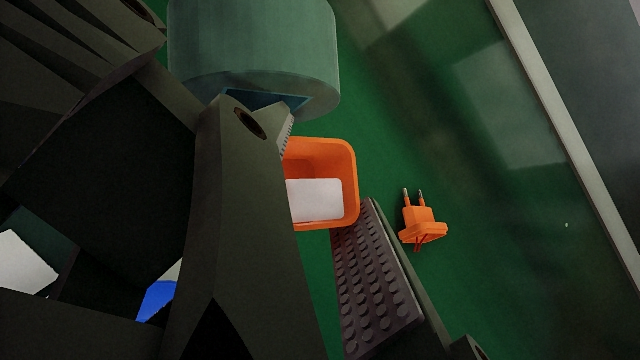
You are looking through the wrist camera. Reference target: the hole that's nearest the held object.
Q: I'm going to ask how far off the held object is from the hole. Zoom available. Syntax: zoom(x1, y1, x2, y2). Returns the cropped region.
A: zoom(180, 0, 460, 280)
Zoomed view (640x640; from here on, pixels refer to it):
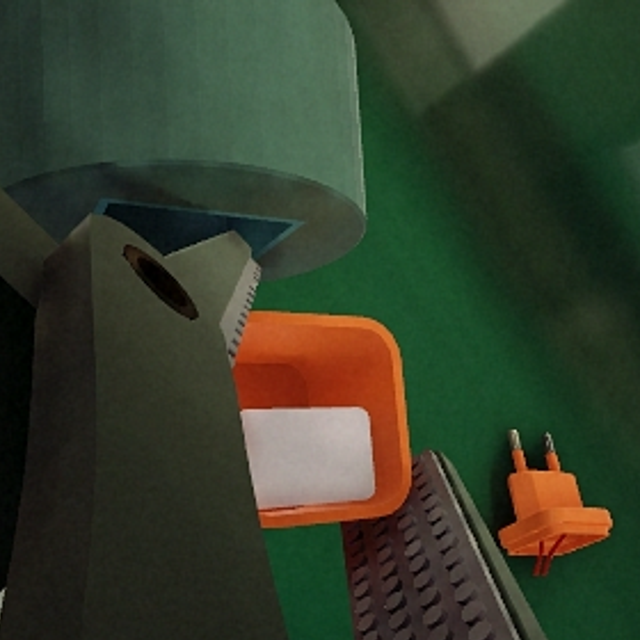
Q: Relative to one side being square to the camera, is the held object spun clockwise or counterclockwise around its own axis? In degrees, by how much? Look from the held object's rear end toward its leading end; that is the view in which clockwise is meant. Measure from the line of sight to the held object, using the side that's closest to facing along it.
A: 26.6° clockwise
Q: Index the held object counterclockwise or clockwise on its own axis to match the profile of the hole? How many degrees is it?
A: 2.7° counterclockwise
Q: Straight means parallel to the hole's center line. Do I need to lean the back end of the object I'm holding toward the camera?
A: No.
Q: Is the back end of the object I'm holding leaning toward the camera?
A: Yes.
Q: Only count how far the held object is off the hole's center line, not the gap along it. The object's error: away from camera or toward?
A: Toward the camera.
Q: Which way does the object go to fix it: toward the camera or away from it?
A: Away from the camera, 14 mm.
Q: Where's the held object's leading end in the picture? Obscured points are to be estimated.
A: (268, 337)
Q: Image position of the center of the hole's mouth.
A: (180, 242)
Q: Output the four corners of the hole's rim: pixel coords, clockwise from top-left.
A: (109, 202), (294, 223), (232, 271), (77, 260)
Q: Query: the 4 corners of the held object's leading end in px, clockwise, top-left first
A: (164, 353), (231, 309), (383, 318), (295, 357)
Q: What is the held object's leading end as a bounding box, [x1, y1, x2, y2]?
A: [164, 309, 383, 357]
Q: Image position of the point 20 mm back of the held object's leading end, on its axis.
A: (276, 449)
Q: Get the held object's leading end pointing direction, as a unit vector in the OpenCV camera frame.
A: [-0.08, -0.99, 0.11]
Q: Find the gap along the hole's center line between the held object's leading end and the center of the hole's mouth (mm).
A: 22
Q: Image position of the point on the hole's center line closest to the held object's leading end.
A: (185, 353)
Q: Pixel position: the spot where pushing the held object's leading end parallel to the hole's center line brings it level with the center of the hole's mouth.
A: (261, 216)
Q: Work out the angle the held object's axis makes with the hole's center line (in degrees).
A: 2.3
